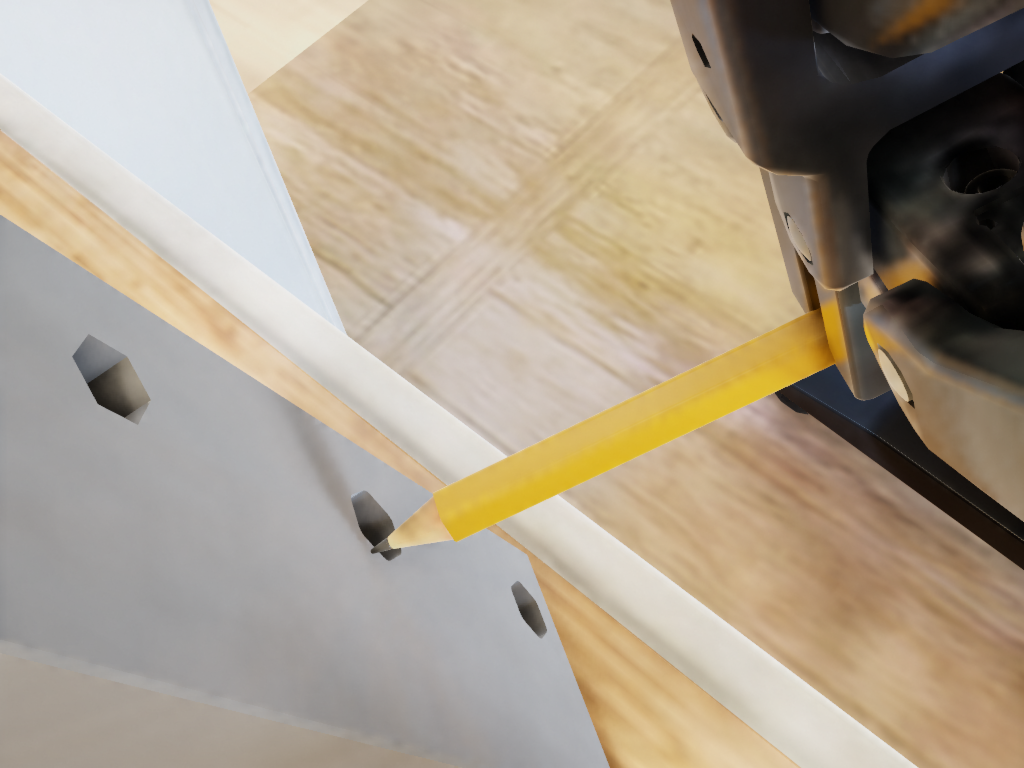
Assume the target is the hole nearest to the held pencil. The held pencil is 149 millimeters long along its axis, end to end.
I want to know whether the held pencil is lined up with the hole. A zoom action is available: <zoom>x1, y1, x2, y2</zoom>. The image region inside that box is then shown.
<zoom>270, 450, 570, 750</zoom>
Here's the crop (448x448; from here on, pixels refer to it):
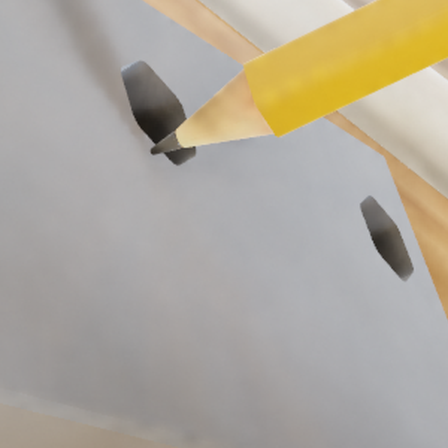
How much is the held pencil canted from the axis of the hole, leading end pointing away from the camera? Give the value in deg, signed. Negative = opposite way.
-4
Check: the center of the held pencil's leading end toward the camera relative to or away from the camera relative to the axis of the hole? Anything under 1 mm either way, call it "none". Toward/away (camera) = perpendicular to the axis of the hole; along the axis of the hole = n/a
toward
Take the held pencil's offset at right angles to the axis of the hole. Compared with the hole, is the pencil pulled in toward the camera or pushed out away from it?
Pulled in
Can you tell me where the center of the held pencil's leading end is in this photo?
(150, 152)
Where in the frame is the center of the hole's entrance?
(159, 111)
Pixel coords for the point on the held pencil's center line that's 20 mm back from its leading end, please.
(345, 60)
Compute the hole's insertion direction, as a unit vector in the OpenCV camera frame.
[-0.84, 0.51, 0.21]
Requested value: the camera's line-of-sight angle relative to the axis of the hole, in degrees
68°
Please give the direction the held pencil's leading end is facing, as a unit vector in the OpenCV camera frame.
[-0.89, 0.44, 0.14]
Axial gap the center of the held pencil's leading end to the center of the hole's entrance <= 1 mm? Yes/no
yes
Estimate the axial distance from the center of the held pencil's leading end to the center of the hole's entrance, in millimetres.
0.3 mm
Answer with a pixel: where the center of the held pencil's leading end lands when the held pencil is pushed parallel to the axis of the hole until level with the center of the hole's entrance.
(148, 154)
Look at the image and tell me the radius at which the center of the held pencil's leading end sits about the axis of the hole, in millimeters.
7.9 mm
